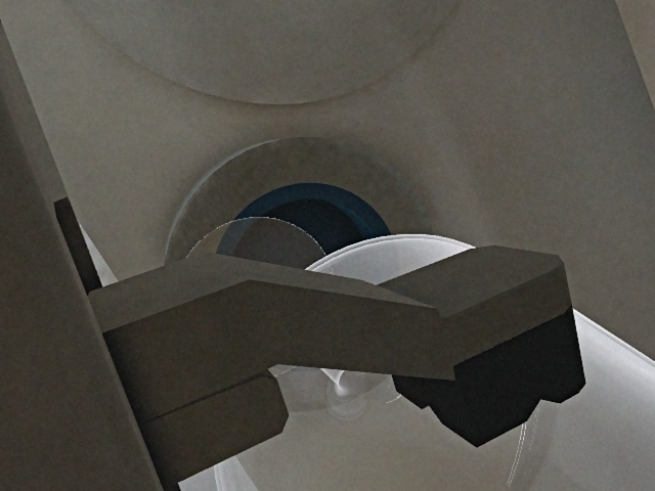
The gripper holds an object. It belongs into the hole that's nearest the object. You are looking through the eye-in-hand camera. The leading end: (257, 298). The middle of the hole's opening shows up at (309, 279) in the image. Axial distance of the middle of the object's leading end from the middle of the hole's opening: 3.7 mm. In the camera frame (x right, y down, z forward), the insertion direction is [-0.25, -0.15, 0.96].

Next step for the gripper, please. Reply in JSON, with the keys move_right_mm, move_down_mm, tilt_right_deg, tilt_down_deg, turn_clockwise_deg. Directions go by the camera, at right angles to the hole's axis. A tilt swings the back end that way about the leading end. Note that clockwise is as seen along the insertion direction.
{"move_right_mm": 23.9, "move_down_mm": -6.7, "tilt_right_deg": -5, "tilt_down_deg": 2, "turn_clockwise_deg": 0}
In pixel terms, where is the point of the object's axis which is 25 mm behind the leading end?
(272, 311)
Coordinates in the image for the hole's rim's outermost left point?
(228, 283)
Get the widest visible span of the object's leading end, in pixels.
167
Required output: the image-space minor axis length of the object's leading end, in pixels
157
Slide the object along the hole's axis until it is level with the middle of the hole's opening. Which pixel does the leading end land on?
(256, 297)
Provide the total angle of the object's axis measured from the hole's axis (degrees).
6
